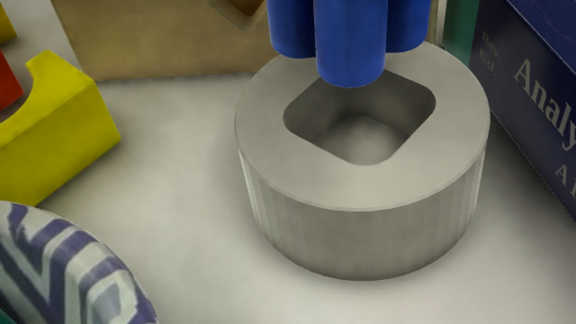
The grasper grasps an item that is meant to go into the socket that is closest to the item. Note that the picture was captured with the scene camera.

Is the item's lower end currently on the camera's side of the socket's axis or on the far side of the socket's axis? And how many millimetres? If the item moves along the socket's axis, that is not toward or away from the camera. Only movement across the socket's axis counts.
far side, 10 mm
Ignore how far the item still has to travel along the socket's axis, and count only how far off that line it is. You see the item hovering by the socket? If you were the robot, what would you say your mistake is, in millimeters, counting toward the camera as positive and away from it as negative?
-10 mm
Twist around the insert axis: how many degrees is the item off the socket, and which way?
5°, clockwise
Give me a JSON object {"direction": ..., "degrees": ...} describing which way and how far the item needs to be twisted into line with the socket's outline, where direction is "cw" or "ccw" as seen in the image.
{"direction": "ccw", "degrees": 5}
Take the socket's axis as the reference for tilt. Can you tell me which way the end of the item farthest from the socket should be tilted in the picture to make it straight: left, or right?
Left
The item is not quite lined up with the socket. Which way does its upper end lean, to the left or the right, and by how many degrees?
To the right, 2°
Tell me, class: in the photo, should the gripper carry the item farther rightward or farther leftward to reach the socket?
It should carry it farther rightward.
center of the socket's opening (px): [358, 108]
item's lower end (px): [348, 35]
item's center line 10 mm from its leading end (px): [348, 6]
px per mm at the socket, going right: 3.4
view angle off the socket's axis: 46°
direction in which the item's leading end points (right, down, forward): [0.07, 0.65, 0.76]
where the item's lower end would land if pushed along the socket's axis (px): [350, 86]
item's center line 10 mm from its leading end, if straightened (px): [346, 5]
